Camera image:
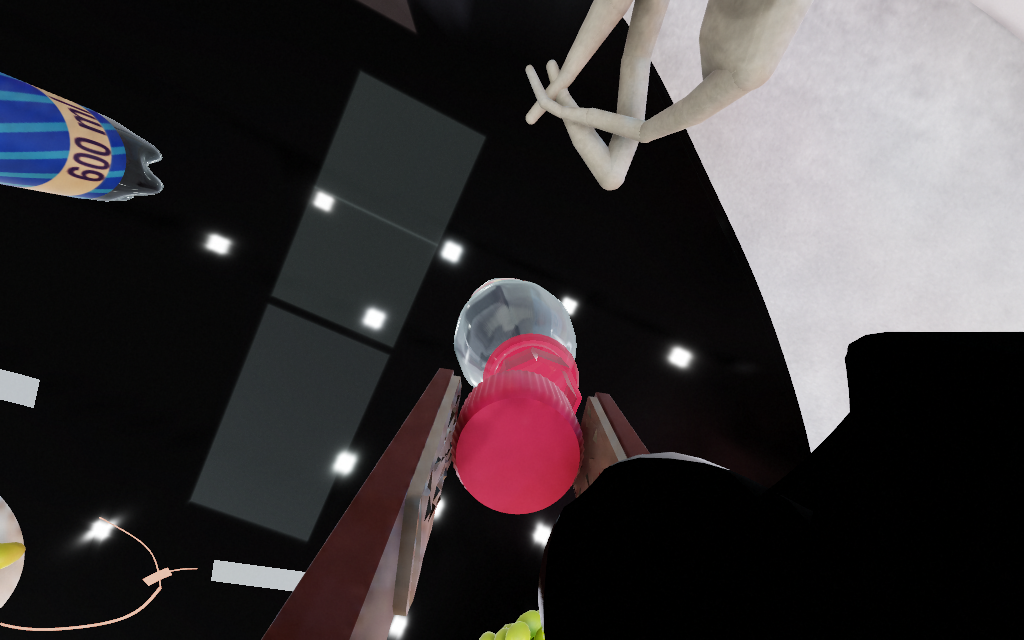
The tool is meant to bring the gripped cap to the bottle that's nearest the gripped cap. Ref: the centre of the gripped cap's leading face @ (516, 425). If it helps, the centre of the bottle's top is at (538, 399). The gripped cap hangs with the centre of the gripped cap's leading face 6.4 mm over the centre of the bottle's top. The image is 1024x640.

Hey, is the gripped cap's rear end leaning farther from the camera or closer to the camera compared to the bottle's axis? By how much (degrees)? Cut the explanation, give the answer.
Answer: Closer, 1 degree
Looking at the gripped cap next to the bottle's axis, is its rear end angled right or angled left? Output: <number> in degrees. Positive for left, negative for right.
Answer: 4
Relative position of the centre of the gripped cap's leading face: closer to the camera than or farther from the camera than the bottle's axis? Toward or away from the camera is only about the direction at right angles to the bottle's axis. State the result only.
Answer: Farther
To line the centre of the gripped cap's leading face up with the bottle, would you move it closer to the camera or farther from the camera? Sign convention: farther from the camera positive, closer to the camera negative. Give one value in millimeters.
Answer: -2.4
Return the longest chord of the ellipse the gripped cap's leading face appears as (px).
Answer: 115 px
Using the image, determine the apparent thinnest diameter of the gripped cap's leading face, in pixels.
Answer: 108 px
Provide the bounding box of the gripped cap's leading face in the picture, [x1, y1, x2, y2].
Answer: [459, 369, 574, 478]
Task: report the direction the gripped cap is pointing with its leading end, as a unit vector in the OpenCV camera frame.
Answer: [0.00, -0.13, 0.99]
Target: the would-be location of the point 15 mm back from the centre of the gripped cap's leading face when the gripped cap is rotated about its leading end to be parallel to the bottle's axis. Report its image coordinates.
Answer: (522, 455)
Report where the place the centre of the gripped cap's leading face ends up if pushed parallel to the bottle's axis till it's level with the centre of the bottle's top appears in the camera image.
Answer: (514, 415)
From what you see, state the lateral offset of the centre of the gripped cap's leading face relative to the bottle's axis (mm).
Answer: 8.1 mm
